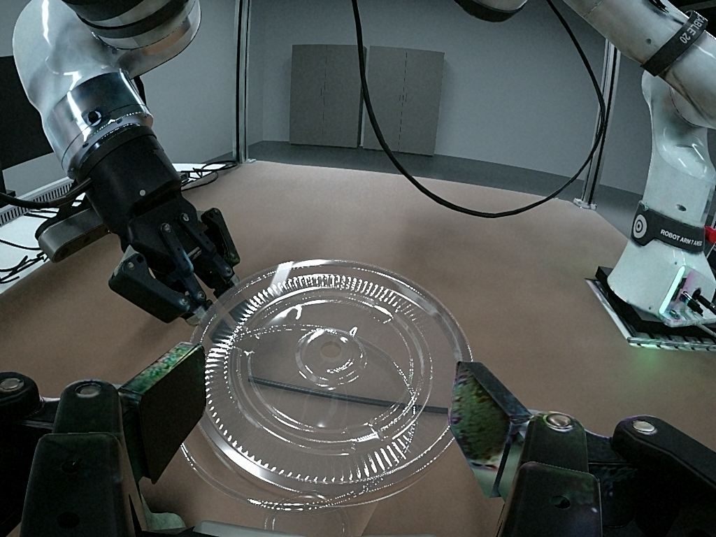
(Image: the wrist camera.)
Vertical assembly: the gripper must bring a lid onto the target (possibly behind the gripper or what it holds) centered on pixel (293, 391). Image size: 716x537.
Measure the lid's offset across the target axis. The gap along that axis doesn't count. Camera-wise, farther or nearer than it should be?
Nearer
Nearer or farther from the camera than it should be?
nearer
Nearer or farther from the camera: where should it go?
farther
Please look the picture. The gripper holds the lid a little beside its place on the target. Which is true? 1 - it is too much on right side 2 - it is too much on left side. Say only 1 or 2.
1
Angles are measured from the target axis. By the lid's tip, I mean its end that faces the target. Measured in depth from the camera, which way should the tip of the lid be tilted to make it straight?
Toward the camera
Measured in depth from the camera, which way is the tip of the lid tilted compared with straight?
Away from the camera
